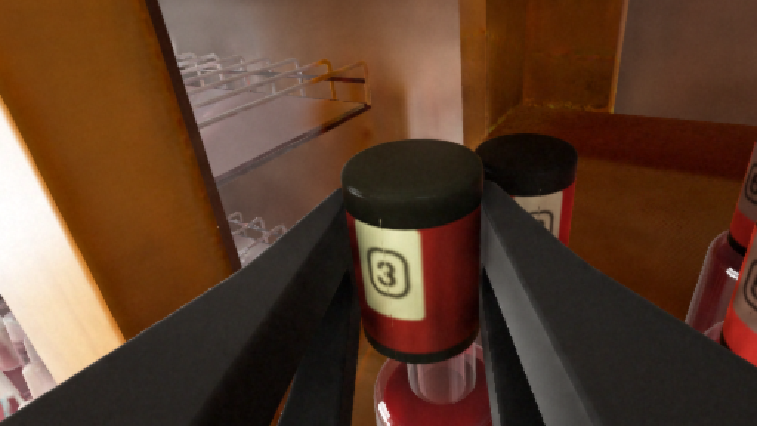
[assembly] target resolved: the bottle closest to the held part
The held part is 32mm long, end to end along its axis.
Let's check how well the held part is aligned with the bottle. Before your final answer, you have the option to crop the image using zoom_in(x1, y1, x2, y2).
zoom_in(260, 66, 620, 426)
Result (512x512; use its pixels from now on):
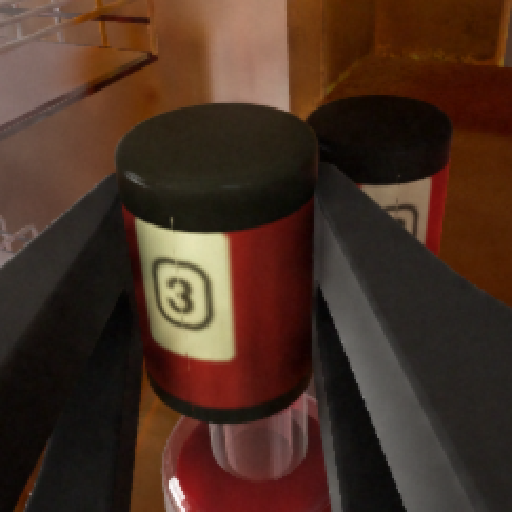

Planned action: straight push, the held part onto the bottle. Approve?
No. Shift the held part 3.2 mm to the right and 1.5 mm nearer to the camera. Then guide it straight on.
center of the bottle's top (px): (254, 381)
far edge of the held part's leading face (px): (226, 309)
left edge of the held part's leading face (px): (146, 364)
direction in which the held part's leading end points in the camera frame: [0.09, 0.87, 0.49]
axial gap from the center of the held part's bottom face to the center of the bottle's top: 2.3 mm
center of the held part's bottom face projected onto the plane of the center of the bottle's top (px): (230, 374)
